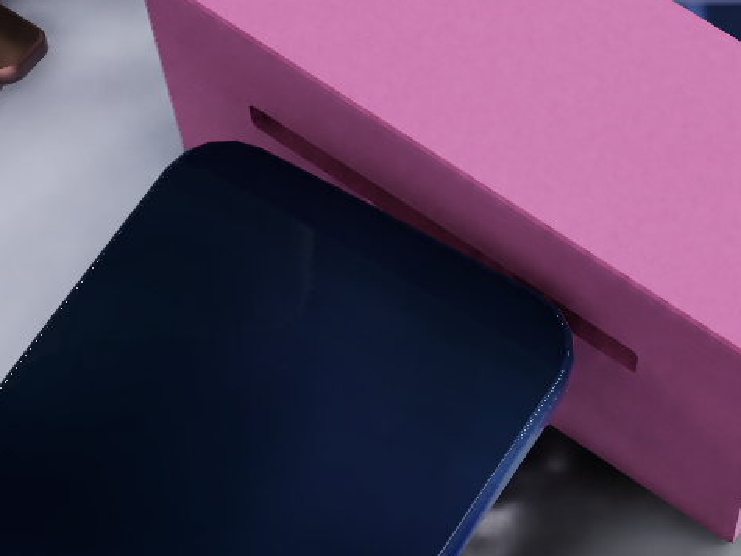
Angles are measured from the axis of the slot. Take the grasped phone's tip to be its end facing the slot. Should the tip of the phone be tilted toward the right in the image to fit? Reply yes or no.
yes

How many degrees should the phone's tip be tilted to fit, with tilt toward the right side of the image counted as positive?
2°

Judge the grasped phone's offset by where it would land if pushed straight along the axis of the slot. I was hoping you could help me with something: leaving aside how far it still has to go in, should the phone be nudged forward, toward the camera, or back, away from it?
back

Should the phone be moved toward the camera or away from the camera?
away from the camera

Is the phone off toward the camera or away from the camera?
toward the camera

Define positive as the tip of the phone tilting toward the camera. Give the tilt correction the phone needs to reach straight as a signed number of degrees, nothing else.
7

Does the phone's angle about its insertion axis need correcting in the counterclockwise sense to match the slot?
No.

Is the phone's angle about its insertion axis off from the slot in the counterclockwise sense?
Yes.

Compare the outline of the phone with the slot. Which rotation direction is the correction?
Clockwise

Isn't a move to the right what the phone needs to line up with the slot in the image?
Yes

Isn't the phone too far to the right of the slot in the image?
No

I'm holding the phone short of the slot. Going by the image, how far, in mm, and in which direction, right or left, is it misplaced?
6.7 mm, left
